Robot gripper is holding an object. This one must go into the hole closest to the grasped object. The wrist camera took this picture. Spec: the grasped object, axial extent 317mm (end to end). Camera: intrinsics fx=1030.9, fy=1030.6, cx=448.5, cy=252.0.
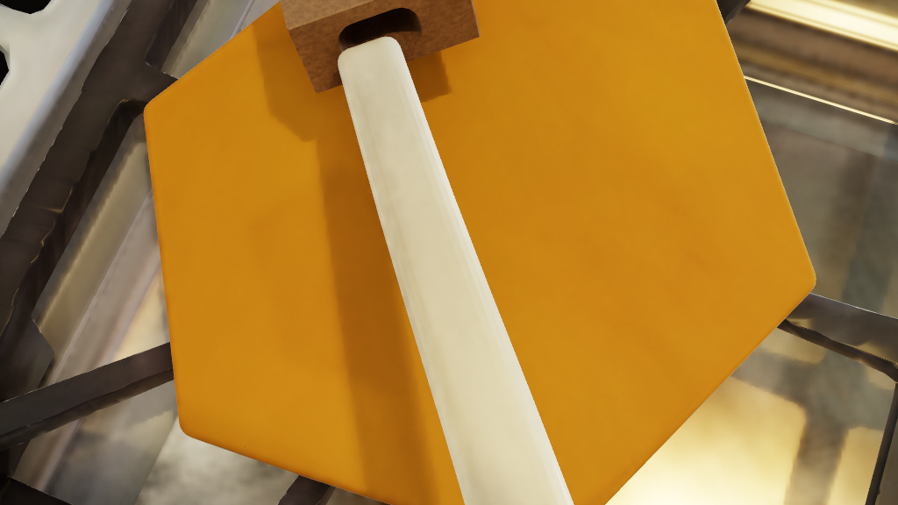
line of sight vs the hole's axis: 44 degrees
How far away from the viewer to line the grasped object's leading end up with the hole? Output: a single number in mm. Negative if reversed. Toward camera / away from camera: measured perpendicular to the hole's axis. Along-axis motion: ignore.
2.2
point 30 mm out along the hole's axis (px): [412, 127]
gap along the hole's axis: 5.5 mm
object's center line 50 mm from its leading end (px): [412, 190]
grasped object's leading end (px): [367, 51]
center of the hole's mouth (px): [380, 36]
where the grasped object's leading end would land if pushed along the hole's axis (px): [362, 35]
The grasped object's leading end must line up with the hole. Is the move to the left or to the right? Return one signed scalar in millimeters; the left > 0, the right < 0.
-4.0
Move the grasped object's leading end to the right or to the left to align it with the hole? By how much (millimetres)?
right, 4.0 mm
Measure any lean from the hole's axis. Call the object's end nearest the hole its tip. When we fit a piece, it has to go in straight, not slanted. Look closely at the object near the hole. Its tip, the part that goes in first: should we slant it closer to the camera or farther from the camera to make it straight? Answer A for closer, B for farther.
A
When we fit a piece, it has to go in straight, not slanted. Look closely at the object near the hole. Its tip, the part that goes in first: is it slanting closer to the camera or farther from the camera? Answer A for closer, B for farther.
B
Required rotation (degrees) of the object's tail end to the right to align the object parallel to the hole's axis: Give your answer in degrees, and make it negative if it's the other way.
0
